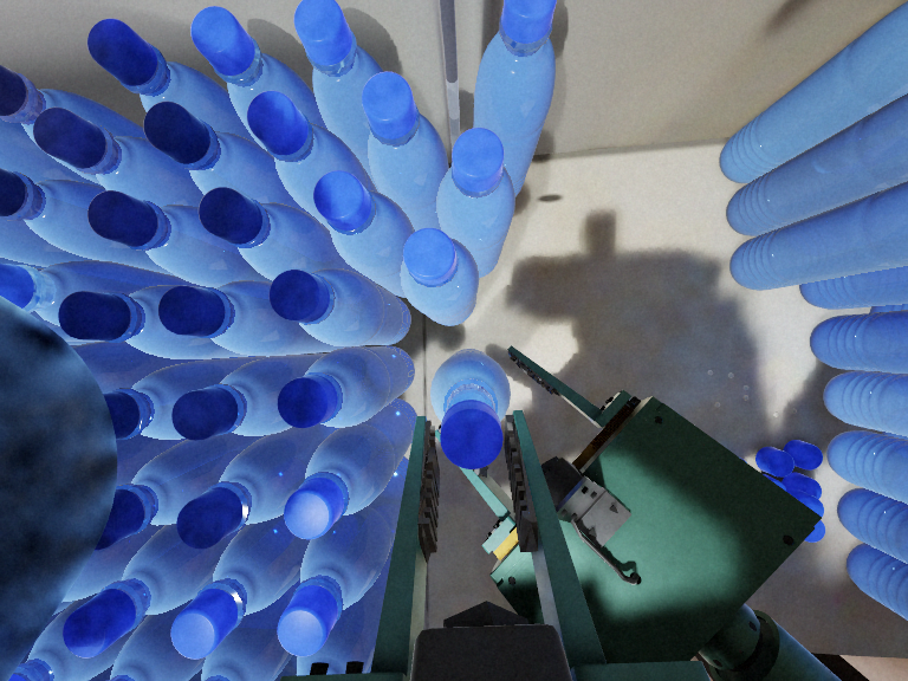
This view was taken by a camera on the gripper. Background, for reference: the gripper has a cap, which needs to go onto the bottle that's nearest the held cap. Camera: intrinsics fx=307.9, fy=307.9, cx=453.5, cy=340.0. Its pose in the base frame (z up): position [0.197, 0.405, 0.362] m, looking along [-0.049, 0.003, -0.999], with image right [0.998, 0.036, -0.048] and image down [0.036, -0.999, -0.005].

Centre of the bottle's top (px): (470, 412)
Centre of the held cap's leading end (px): (470, 428)
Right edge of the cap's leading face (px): (501, 428)
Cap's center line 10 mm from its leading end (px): (471, 437)
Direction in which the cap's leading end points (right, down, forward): [0.03, -0.12, 0.99]
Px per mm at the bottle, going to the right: 1.9
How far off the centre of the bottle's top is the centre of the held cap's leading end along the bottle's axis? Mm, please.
Hard to tell from nearly end-on: about 4 to 22 mm. A look from the side would help.
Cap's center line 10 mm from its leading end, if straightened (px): (471, 434)
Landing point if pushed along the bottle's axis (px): (470, 422)
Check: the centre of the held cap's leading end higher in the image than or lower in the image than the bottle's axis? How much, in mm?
Lower, 5.4 mm
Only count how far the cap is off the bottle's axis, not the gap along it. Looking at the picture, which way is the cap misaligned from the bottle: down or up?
Down
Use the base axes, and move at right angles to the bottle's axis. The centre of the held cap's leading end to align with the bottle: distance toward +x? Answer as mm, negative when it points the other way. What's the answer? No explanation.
-0.2
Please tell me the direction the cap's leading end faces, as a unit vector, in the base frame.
[-0.02, 0.12, -0.99]
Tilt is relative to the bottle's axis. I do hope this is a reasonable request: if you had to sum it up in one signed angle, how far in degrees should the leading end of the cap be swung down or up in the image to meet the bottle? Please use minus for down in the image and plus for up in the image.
-7°
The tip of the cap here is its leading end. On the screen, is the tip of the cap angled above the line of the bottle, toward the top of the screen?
Yes
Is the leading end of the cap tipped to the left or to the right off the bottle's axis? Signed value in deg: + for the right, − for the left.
-1
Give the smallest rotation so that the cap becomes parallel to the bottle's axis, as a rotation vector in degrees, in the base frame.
[-7, -1, 0]
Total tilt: 7°
